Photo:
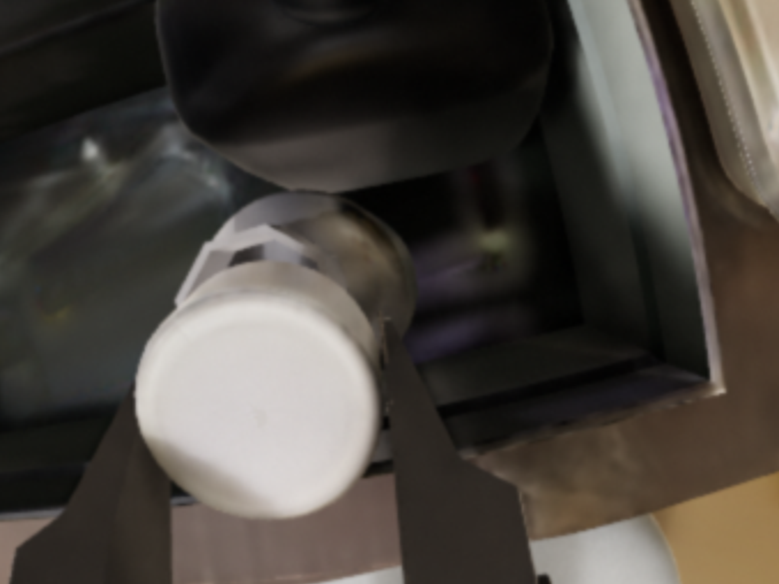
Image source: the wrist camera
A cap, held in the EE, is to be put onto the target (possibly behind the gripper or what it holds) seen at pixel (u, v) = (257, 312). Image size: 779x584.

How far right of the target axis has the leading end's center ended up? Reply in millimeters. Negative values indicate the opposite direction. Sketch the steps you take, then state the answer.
Leading end at [273, 365], target at [257, 312]
Gap along the axis ≈ 6.3 mm
Pushed straight on, it lands at [282, 359]
Its miss has a component of 24.9 px right
Scale that way ≈ 6.19 px/mm
Offset = 24.9 / 6.19 = 4.0 mm
So: 4.0

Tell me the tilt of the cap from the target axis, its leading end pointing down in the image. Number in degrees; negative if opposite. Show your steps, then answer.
Leading end at [273, 365]
10 mm back along its center line: [267, 390]
If it were straight, that would be at [257, 376]
The difference has a component of 13.7 px down in the image
At about 7.22 px/mm, that's 13.7 / 7.22 = 1.9 mm
Its back end leans asin(1.9 / 10) = 11° that way, so its leading end points up in the image
So: -11

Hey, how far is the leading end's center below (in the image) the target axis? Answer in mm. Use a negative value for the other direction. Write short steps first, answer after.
Leading end at [273, 365], target at [257, 312]
Gap along the axis ≈ 6.3 mm
Pushed straight on, it lands at [282, 359]
Its miss has a component of 47.2 px down in the image
Scale that way ≈ 6.31 px/mm
Offset = 47.2 / 6.31 = 7.5 mm
So: 7.5

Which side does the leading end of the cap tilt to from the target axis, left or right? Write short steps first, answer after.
Leading end at [273, 365]
10 mm back along its center line: [267, 390]
If it were straight, that would be at [257, 376]
The difference has a component of 9.3 px right
At about 7.15 px/mm, that's 9.3 / 7.15 = 1.3 mm
Its back end leans asin(1.3 / 10) = 7° that way, so its leading end points left
So: left
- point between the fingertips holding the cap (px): [264, 343]
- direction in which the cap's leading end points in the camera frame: [0.12, -0.23, 0.97]
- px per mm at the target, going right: 6.2
